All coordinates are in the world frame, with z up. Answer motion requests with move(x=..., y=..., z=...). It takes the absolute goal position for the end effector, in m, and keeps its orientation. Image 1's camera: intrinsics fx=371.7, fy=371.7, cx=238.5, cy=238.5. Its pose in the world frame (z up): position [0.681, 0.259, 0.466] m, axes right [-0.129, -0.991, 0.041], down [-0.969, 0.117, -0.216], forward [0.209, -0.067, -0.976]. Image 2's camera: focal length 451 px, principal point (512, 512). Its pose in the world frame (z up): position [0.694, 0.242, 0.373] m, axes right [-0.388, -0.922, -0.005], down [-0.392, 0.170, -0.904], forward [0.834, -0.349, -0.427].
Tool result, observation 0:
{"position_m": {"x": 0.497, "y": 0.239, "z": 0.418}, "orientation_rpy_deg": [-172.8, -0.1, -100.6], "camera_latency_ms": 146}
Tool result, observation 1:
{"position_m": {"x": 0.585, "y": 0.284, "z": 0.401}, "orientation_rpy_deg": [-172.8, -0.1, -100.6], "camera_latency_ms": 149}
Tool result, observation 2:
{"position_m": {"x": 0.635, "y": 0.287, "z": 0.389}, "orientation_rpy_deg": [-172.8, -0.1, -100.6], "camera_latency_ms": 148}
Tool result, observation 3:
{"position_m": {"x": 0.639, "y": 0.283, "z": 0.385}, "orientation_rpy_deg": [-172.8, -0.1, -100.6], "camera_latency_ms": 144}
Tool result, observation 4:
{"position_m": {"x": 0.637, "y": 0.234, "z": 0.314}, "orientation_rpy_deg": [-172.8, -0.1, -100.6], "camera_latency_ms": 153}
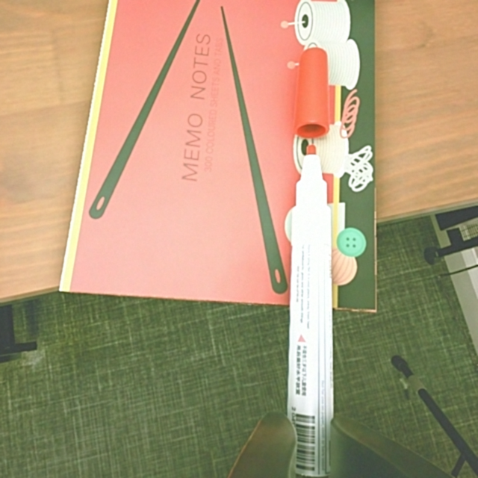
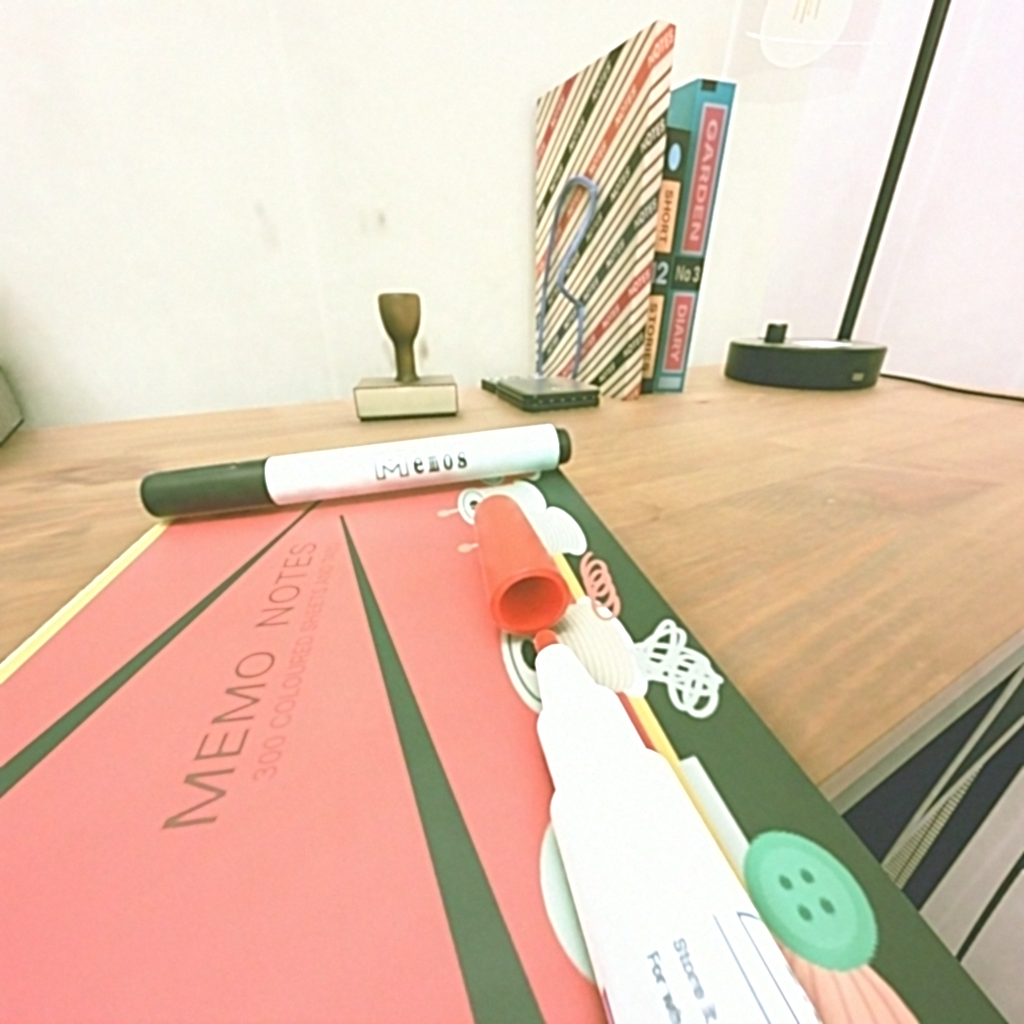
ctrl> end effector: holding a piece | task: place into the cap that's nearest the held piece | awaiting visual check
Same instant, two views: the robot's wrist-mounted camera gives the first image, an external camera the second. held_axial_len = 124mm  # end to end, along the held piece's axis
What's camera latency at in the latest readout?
153 ms

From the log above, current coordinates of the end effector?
{"x": 0.637, "y": 0.234, "z": 0.314}

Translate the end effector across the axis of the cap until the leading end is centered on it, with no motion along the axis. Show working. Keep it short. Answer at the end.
Now at {"x": 0.637, "y": 0.234, "z": 0.314}
Move by {"x": 0.000, "y": 0.001, "z": 0.004}
x: 0.637 + 0.000 = 0.637
y: 0.234 + 0.001 = 0.235
z: 0.314 + 0.004 = 0.318
Answer: move(x=0.637, y=0.235, z=0.318)
